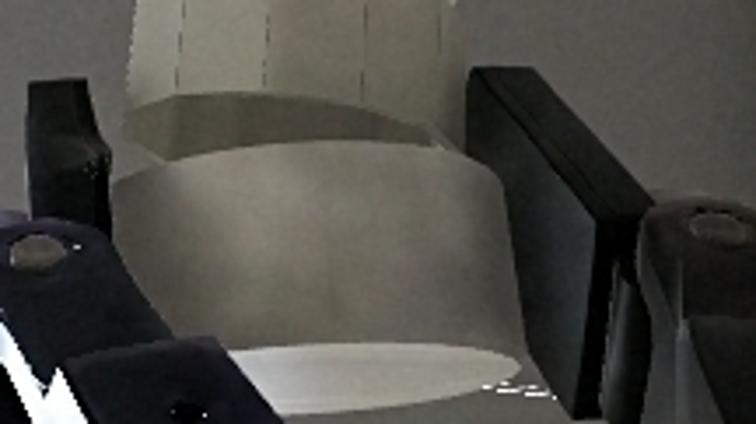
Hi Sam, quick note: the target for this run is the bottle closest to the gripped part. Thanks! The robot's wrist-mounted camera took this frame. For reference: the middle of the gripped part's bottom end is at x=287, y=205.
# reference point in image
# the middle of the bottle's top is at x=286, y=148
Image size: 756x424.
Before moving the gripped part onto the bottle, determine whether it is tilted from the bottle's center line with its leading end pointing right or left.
Left

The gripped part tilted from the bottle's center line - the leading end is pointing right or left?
Left

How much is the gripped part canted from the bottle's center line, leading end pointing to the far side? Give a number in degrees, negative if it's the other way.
+2

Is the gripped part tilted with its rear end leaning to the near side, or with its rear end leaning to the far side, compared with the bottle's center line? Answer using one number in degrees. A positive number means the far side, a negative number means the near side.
-2

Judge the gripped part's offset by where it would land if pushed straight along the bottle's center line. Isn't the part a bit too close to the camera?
Yes

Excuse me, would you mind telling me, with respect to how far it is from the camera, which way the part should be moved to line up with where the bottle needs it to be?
Farther from the camera

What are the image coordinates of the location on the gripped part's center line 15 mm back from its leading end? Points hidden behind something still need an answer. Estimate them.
x=302, y=348

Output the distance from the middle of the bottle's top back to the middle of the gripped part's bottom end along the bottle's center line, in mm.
7.9 mm

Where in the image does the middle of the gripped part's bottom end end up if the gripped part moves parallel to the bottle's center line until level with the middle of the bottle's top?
x=293, y=134
